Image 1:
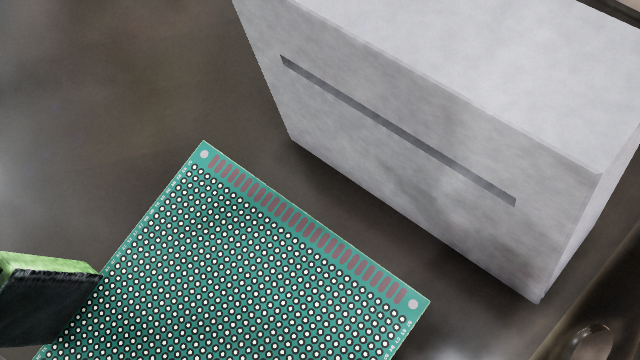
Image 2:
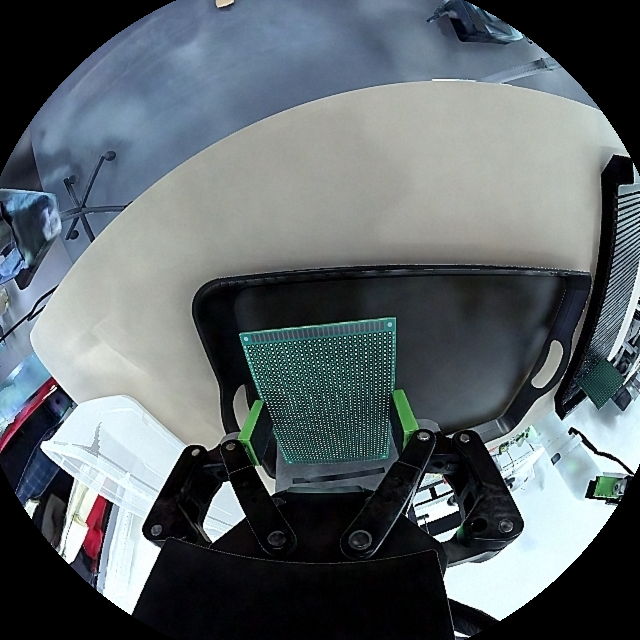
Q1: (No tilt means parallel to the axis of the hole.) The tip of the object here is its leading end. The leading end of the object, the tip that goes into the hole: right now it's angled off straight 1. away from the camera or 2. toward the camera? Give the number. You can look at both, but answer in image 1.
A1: 2
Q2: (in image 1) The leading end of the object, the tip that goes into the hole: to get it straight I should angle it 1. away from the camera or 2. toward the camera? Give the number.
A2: 1
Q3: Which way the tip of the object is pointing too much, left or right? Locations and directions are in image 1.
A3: It points too much to the left.
